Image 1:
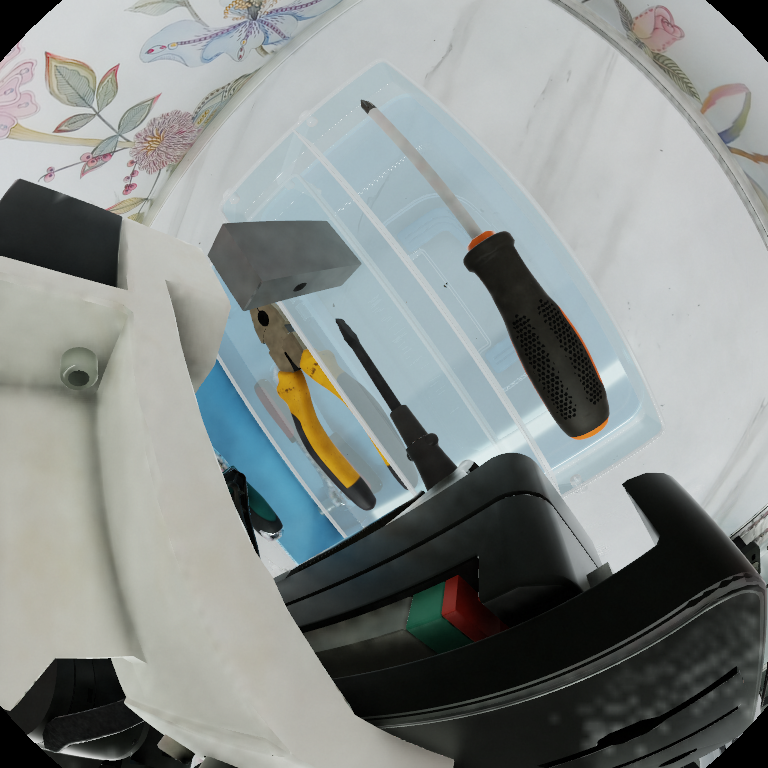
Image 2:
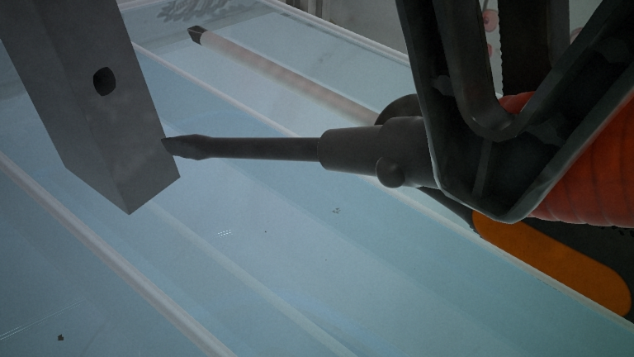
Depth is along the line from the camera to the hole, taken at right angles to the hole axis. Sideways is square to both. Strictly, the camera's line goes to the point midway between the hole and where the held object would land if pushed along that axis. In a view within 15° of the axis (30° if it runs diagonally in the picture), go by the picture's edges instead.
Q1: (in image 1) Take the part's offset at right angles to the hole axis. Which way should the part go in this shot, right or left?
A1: It should go left.
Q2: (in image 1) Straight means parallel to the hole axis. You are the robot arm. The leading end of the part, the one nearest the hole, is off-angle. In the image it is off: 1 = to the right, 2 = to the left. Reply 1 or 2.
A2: 1
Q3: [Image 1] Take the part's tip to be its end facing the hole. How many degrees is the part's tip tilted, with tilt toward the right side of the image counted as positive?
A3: 3°
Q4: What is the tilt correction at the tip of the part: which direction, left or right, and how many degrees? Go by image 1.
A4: Left, 3°
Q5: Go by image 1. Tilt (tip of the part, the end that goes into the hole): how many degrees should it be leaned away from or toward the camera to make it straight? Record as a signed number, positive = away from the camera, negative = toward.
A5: -22°
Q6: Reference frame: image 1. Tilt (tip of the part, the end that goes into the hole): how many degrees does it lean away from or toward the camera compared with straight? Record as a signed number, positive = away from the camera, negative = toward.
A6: 22°
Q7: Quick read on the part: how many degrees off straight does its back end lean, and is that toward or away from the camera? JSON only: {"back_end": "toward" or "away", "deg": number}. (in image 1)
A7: {"back_end": "toward", "deg": 22}
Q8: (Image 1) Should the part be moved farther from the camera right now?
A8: No
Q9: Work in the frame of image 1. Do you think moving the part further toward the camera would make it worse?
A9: No
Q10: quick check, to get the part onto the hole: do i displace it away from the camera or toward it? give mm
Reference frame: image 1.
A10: toward the camera, 7.8 mm
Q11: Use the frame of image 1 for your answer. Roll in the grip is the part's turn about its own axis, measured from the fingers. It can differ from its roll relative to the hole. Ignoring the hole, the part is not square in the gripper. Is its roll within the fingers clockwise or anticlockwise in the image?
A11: Anticlockwise
